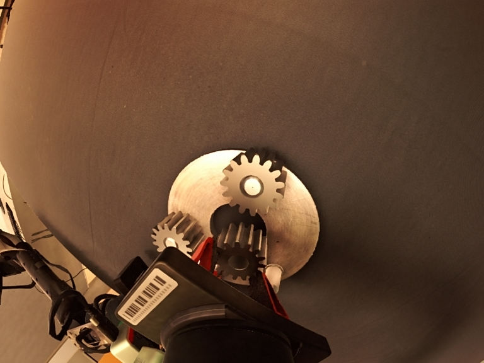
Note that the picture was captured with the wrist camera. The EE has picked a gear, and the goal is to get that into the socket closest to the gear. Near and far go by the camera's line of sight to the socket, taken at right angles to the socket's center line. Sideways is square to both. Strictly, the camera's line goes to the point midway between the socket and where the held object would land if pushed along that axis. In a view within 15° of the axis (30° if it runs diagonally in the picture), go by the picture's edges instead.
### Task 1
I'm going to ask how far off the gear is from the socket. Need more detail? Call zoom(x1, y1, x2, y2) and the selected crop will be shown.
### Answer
zoom(180, 180, 310, 310)
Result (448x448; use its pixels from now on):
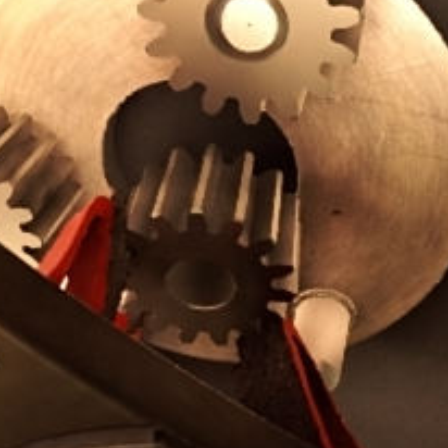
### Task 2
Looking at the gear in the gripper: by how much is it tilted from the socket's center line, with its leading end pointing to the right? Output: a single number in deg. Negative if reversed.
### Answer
-7.2
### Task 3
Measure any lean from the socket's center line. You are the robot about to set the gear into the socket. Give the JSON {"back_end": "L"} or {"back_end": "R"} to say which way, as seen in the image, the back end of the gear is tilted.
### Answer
{"back_end": "R"}
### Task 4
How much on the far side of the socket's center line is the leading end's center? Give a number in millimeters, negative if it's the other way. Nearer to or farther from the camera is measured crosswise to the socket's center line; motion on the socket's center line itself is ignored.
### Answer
6.0
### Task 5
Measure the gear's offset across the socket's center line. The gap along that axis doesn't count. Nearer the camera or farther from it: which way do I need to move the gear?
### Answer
Nearer the camera.
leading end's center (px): (215, 214)
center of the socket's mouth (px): (196, 171)
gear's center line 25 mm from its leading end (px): (200, 284)
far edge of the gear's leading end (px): (187, 270)
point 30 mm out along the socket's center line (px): (159, 244)
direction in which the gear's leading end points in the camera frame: [0.13, -0.38, 0.92]
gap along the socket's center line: 4.9 mm
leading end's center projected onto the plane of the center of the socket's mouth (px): (219, 203)
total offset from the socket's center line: 10.5 mm
